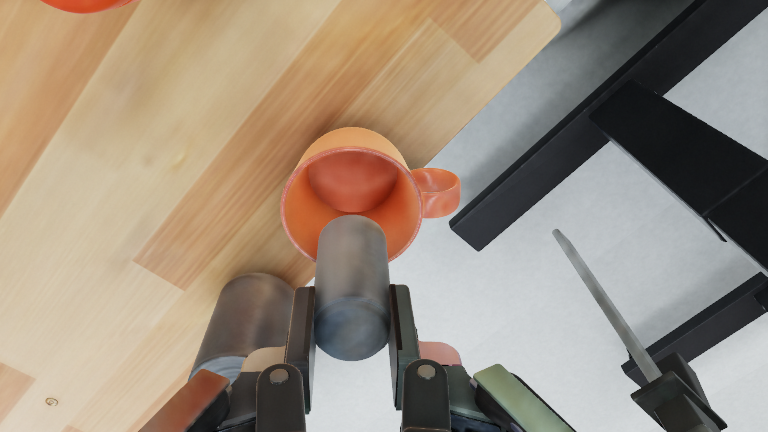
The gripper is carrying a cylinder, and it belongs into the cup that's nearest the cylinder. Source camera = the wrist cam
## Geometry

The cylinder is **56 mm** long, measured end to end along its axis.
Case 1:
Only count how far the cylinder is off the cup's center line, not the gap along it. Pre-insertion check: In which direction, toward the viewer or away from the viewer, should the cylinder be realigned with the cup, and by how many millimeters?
Toward the viewer, 12 mm
